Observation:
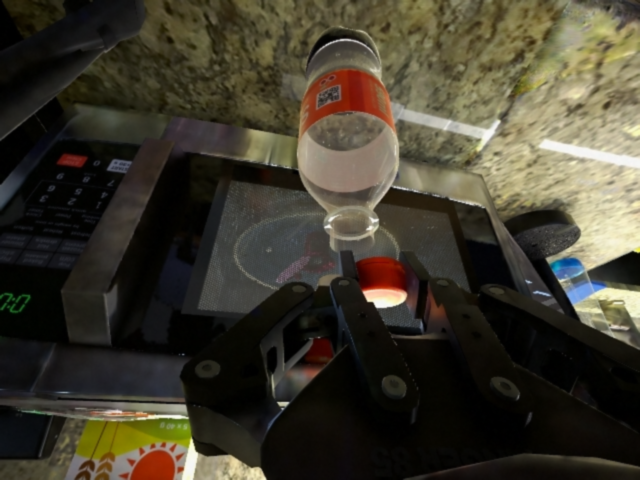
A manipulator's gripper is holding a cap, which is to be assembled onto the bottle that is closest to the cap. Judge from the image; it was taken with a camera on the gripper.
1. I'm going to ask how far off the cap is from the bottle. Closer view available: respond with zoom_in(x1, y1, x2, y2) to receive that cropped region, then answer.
zoom_in(300, 180, 490, 370)
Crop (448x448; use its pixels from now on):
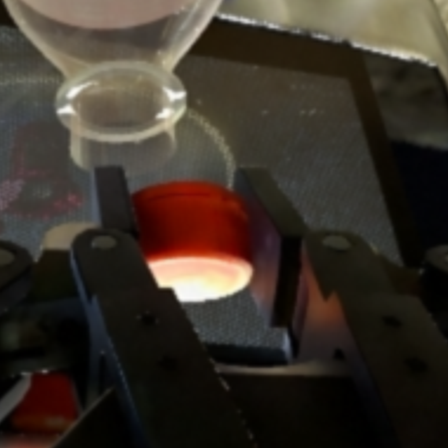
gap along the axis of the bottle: 28.1 mm
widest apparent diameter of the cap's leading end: 128 px
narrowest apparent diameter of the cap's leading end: 57 px
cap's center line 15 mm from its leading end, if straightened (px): (187, 272)
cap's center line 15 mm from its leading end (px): (185, 272)
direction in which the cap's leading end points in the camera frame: [0.03, -0.84, 0.54]
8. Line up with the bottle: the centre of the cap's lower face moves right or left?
left
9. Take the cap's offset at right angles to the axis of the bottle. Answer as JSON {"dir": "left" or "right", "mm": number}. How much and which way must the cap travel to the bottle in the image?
{"dir": "left", "mm": 12.5}
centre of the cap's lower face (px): (180, 212)
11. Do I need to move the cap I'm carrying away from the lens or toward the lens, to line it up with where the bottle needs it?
I need to move it toward the lens.
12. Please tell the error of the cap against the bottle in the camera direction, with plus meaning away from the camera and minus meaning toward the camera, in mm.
+5.0 mm
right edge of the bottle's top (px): (186, 101)
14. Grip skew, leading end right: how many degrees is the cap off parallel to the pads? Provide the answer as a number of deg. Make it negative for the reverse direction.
+1.0
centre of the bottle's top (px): (120, 107)
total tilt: 1.1°
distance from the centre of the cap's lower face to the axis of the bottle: 13.4 mm
